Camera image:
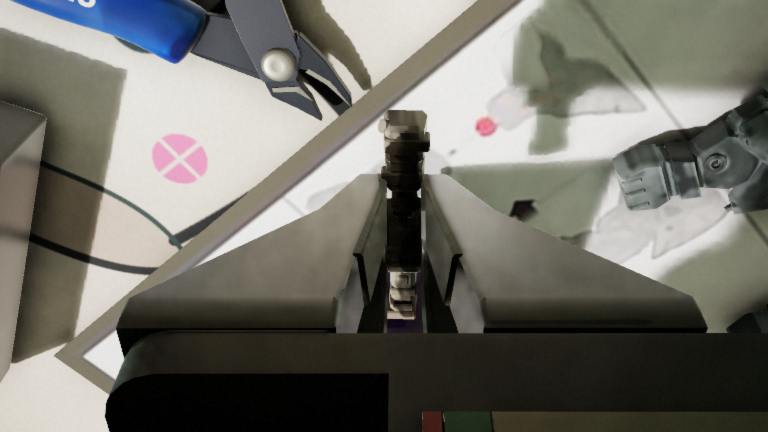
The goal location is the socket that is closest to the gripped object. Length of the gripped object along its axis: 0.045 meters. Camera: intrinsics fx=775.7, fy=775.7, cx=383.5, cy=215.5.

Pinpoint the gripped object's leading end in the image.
(400, 309)
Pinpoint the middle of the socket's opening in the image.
(389, 313)
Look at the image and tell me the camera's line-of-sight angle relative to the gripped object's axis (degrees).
47
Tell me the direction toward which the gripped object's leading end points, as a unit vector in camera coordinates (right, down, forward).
[0.01, 0.81, 0.59]
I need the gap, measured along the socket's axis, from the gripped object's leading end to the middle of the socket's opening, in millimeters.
2.1
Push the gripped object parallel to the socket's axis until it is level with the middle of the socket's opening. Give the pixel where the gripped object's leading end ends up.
(401, 314)
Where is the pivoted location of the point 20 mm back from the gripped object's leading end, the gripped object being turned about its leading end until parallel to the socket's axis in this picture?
(395, 249)
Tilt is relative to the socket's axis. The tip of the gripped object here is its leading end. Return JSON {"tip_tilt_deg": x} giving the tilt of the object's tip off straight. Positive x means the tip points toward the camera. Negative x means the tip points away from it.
{"tip_tilt_deg": 13}
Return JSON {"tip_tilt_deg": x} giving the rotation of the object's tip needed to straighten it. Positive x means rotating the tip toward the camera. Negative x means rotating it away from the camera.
{"tip_tilt_deg": -13}
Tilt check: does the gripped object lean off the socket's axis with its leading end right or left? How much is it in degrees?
5 deg left
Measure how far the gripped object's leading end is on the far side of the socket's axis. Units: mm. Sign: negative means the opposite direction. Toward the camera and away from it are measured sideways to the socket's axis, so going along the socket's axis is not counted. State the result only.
-0.7
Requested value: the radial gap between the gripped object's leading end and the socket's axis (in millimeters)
2.5
